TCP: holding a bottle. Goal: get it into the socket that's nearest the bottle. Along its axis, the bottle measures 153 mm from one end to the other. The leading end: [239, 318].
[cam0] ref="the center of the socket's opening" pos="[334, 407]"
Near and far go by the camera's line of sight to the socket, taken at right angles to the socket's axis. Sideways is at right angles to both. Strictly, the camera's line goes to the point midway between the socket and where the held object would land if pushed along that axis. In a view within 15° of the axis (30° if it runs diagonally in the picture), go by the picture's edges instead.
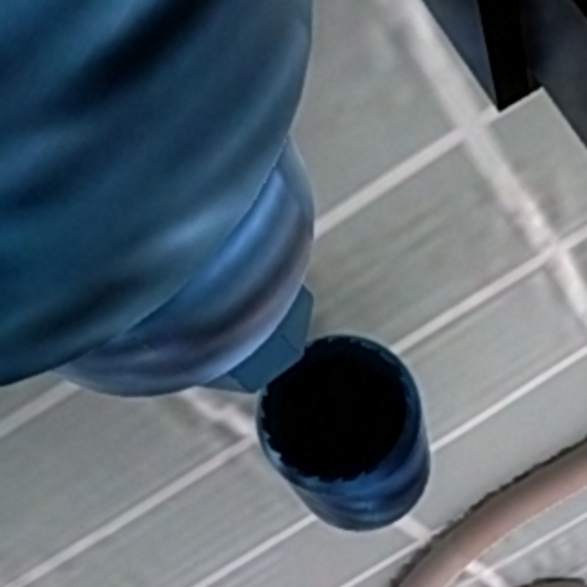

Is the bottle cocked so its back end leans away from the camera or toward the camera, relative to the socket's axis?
toward

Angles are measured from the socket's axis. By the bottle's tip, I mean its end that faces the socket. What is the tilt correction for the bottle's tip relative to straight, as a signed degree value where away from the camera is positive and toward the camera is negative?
-4°

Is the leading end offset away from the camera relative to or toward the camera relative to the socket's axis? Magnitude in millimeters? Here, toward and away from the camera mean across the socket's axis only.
toward, 1.1 mm

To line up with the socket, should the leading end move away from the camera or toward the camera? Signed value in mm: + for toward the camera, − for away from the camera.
-1.1

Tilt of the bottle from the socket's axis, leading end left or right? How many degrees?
right, 6°

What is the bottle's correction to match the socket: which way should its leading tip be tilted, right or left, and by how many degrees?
Left, 6 degrees
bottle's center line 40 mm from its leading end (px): [60, 137]
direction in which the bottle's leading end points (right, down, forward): [0.33, 0.44, 0.84]
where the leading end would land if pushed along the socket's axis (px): [303, 434]
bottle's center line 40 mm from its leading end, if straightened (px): [103, 72]
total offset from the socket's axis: 4.7 mm
